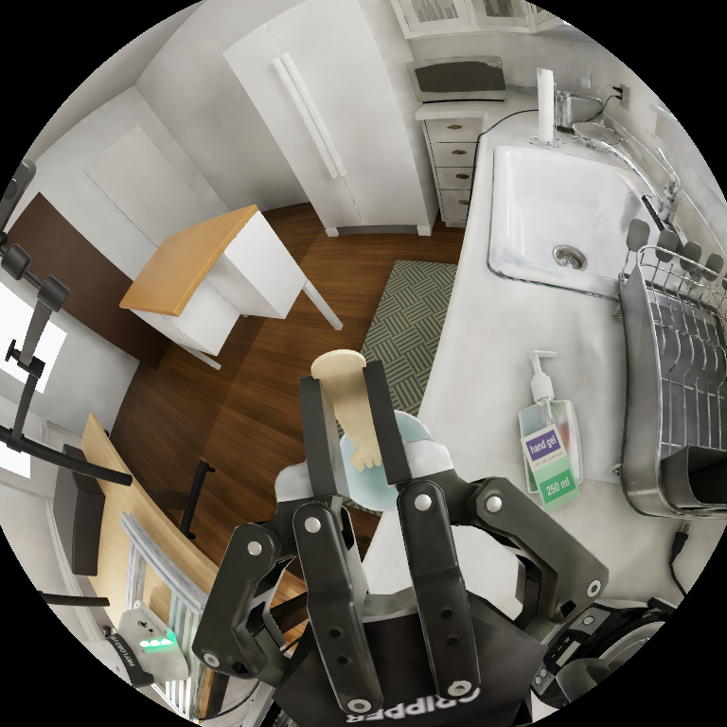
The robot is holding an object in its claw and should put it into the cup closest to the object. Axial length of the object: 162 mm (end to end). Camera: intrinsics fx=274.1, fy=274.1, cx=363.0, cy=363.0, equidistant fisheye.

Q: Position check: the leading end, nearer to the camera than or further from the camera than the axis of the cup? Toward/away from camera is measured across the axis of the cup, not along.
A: Further

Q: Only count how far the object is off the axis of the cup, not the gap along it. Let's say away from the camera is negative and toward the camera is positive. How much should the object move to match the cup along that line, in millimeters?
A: +3.5 mm

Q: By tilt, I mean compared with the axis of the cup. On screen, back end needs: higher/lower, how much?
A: Lower, 10°

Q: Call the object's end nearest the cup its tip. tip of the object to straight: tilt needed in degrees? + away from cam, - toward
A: -9°

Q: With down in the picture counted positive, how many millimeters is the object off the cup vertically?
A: 8.5 mm

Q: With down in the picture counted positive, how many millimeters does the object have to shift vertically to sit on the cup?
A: -8.5 mm
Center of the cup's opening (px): (383, 459)
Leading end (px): (374, 466)
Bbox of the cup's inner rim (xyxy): [337, 411, 434, 508]
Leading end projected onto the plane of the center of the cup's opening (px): (376, 467)
